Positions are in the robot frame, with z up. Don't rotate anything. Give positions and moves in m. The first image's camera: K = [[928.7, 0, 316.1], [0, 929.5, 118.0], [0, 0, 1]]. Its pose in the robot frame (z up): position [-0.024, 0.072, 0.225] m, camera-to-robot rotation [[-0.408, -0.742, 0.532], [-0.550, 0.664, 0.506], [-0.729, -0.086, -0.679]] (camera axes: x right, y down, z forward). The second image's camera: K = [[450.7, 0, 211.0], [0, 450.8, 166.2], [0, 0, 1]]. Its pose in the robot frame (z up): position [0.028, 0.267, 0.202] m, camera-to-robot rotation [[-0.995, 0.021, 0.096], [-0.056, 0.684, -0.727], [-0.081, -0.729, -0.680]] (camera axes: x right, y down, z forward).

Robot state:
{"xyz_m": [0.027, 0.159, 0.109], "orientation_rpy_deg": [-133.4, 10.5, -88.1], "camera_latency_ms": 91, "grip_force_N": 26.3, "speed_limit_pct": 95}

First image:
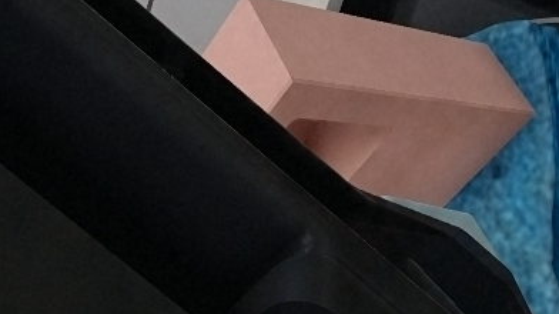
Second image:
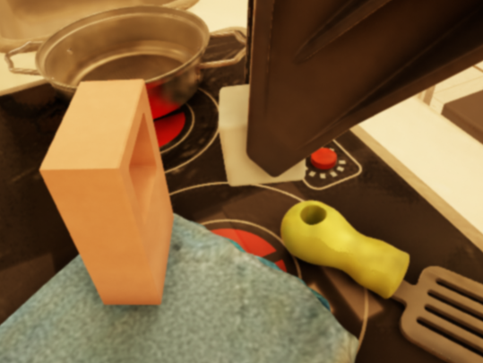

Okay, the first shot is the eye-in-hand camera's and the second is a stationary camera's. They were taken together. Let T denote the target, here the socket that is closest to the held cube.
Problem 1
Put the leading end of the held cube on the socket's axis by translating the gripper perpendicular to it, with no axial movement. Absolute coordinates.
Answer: [0.027, 0.169, 0.105]
